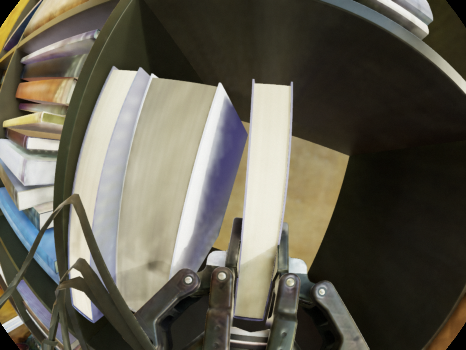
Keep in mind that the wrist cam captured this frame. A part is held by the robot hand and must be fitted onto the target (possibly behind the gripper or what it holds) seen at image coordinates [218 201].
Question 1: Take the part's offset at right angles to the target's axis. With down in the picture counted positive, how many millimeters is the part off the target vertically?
-30 mm

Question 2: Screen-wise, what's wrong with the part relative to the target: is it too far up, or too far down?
It's too far up on the screen.
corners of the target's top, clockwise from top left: [220, 80], [248, 134], [218, 236], [163, 327]

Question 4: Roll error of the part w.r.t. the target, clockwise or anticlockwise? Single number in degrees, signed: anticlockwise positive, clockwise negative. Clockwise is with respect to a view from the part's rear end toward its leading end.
3
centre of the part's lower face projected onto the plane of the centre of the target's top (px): [225, 177]
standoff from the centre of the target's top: 36 mm

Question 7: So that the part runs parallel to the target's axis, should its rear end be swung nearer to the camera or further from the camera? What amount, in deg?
4° further
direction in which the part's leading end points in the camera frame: [-0.98, -0.09, 0.16]
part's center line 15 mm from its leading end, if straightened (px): [266, 190]

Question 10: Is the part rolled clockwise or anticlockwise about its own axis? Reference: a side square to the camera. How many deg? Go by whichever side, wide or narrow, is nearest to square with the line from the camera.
10° anticlockwise
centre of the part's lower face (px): [254, 186]
